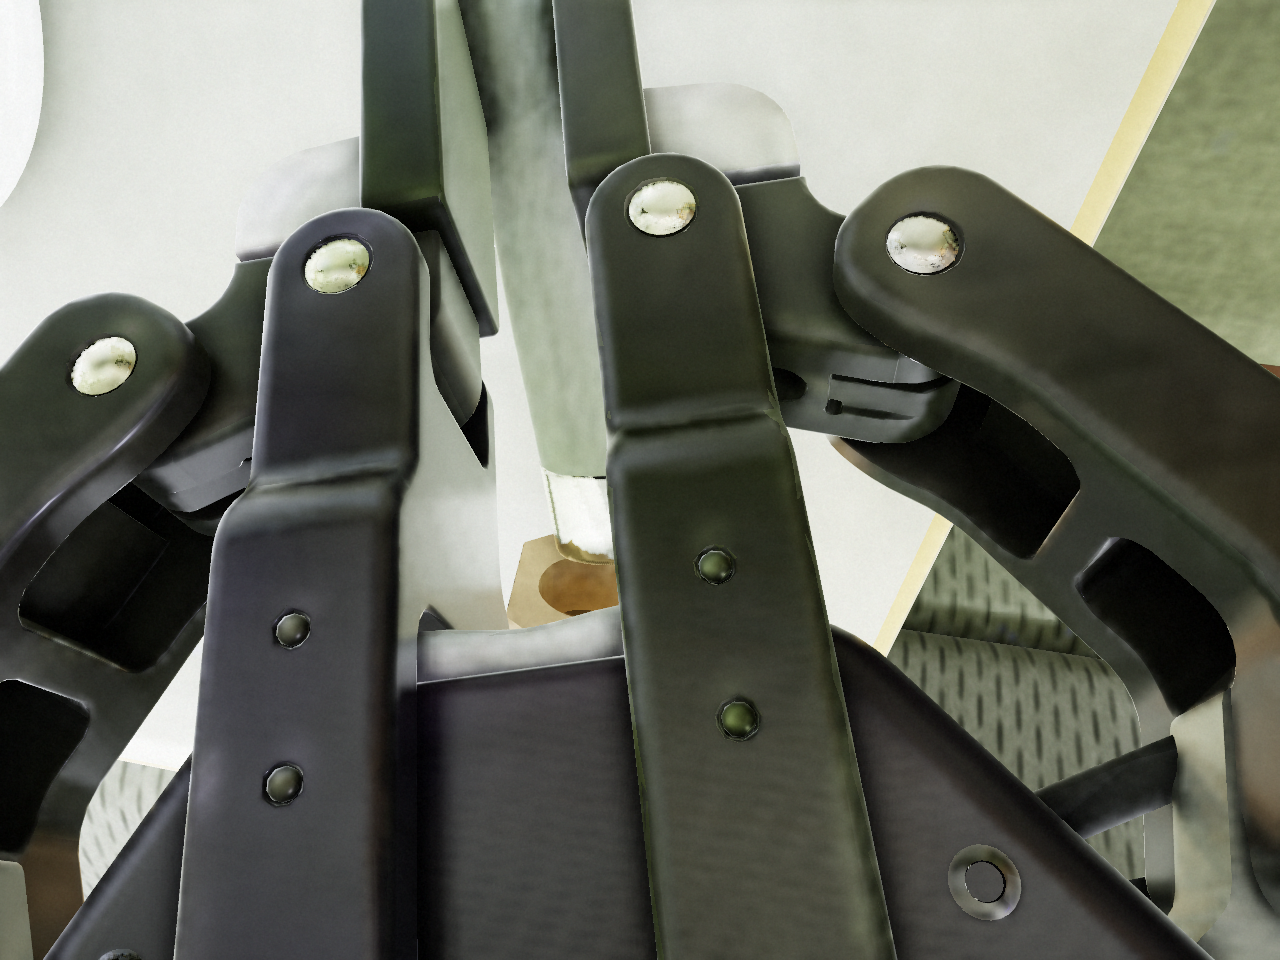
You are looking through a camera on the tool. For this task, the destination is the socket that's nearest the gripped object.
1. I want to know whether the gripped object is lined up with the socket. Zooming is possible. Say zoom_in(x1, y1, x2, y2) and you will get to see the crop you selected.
zoom_in(340, 170, 870, 700)
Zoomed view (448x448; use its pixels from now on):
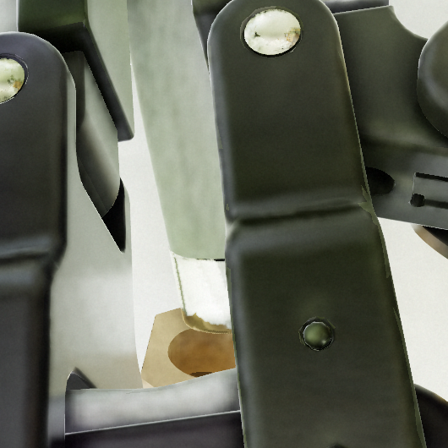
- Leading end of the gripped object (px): x=227, y=320
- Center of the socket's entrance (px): x=215, y=353
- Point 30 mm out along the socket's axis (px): x=218, y=241
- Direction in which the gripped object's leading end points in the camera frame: [0.12, 0.81, 0.57]
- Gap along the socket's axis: 4.5 mm
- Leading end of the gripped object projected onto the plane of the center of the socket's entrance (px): x=227, y=335

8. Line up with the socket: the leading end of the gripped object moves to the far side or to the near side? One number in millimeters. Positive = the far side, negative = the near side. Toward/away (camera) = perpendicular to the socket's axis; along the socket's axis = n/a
-4.2

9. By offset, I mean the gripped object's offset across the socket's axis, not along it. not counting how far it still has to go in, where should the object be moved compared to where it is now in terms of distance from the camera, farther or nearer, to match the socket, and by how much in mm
nearer, 4.2 mm

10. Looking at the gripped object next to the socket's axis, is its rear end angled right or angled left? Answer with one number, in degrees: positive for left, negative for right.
+9.9

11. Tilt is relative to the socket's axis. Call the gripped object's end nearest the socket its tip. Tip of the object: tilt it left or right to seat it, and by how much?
Left by 9.9°

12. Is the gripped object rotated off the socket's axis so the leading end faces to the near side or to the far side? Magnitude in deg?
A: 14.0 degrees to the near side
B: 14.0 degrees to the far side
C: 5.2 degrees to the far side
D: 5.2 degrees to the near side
A
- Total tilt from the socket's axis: 17.1 degrees
